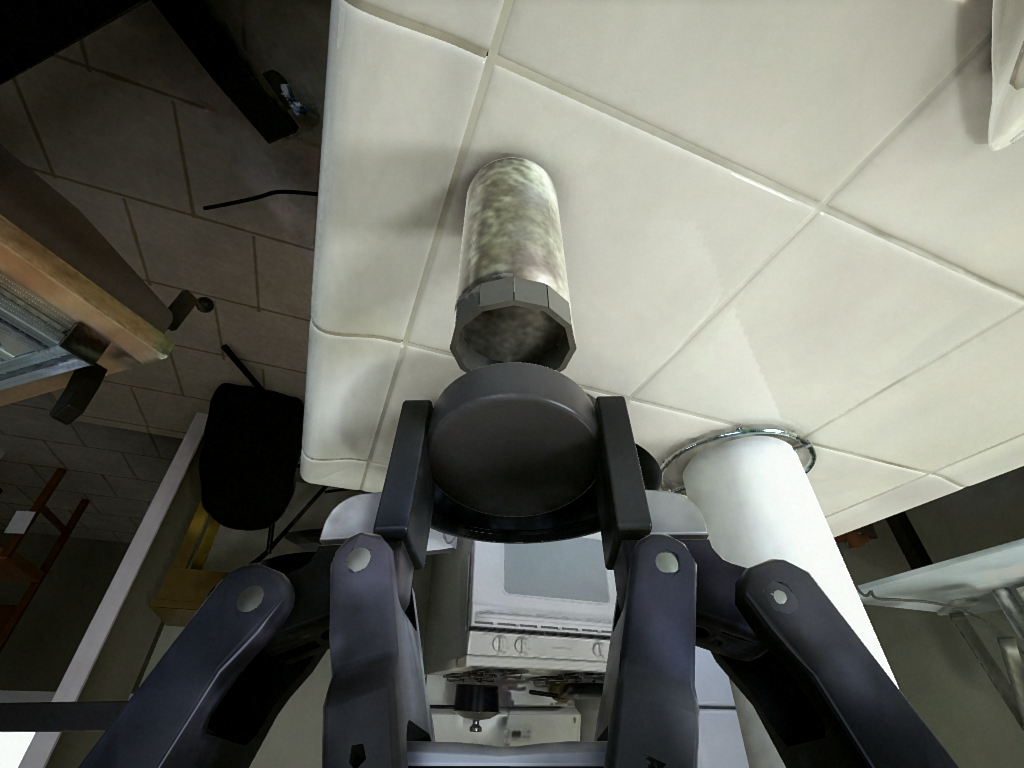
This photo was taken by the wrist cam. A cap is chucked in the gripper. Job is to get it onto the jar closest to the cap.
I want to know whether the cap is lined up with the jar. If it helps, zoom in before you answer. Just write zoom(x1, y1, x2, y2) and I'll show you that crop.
zoom(360, 280, 620, 540)
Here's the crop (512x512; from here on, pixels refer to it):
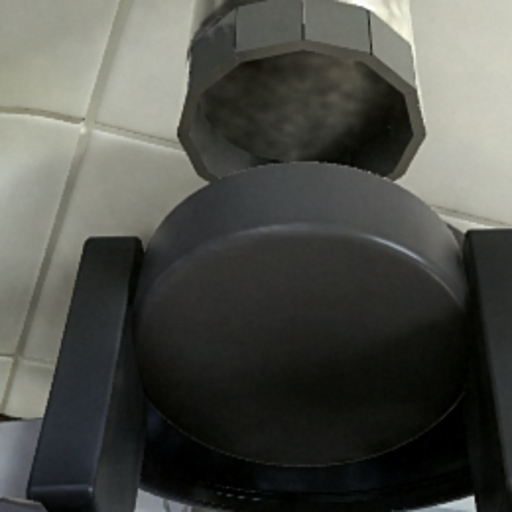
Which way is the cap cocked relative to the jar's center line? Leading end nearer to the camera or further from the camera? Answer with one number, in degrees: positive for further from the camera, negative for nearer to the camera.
13.5
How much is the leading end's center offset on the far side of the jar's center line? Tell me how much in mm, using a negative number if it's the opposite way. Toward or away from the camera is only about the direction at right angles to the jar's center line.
0
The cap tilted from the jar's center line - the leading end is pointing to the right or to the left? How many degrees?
right, 0.4 degrees
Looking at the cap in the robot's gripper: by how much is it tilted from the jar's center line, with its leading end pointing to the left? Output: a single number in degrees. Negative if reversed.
-0.4
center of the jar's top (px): [301, 135]
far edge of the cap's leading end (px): [303, 398]
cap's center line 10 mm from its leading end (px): [303, 346]
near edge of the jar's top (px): [300, 41]
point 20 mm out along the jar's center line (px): [302, 237]
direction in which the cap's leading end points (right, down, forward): [0.00, -0.62, 0.78]
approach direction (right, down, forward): [0.00, -0.79, 0.62]
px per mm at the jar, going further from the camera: 4.2
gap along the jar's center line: 29 mm
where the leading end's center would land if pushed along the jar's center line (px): [301, 136]
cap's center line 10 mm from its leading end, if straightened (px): [303, 356]
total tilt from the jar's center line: 13.5 degrees
